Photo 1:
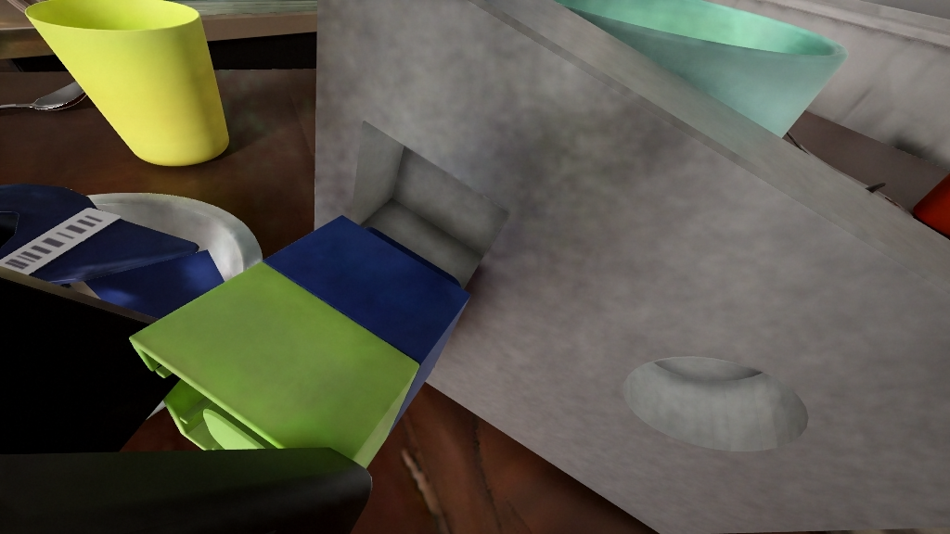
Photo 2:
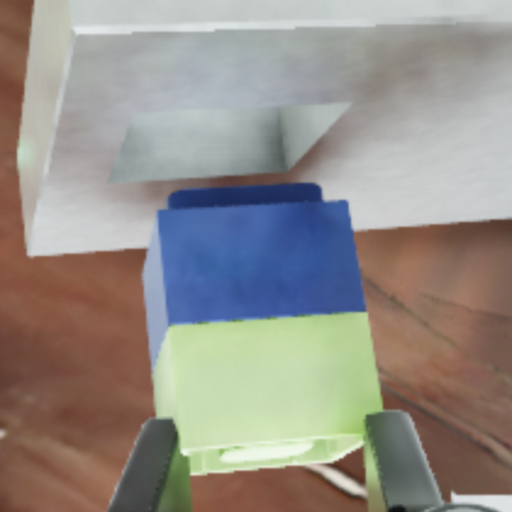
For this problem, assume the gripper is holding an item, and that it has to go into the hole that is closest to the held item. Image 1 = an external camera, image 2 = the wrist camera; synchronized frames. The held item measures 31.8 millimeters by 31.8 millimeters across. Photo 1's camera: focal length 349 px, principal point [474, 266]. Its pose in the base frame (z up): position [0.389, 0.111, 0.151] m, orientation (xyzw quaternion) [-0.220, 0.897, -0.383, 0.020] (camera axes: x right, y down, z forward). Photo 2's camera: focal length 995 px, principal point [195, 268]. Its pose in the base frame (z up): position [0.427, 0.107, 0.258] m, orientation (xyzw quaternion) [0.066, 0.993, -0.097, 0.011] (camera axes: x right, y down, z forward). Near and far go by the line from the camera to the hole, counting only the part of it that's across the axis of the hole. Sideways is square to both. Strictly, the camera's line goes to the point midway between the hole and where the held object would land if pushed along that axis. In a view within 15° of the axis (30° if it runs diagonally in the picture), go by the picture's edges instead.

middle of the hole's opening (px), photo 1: [416, 224]
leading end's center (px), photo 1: [402, 290]
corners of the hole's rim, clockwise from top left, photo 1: [362, 119], [510, 211], [456, 302], [348, 233]
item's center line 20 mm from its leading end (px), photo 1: [345, 347]
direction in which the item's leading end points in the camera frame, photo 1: [0.40, -0.51, 0.76]
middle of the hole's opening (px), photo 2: [220, 146]
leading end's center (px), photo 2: [235, 214]
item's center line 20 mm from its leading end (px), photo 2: [249, 322]
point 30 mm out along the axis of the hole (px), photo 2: [245, 323]
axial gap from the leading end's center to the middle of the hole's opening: 8.5 mm
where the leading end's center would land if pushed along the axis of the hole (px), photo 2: [228, 169]
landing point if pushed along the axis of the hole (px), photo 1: [420, 269]
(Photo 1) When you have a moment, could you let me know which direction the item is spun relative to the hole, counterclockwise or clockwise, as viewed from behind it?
Counterclockwise
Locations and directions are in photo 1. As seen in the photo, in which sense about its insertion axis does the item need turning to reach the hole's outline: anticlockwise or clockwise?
clockwise
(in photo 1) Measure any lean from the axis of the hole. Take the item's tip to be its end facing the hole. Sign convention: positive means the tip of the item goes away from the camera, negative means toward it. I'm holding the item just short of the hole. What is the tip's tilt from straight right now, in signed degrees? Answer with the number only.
6
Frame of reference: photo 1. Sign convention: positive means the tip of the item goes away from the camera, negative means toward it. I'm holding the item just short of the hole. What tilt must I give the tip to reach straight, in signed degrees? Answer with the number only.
-6
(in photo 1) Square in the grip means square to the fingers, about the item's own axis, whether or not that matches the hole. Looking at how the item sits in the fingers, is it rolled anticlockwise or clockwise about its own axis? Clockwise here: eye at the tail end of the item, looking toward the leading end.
clockwise
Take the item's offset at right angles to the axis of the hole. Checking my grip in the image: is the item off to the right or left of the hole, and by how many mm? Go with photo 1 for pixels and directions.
Right, 7.9 mm
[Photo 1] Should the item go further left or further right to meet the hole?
left
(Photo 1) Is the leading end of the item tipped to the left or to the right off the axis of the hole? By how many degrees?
4° right
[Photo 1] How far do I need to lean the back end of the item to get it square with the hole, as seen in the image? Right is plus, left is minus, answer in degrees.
4°
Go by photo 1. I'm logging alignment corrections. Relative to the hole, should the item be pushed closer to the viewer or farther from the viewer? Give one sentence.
It should be pushed closer to the viewer.
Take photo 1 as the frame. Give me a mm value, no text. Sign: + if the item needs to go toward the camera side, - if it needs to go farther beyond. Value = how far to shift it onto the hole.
11.8
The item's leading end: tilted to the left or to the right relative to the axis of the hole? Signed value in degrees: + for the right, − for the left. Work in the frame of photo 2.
1
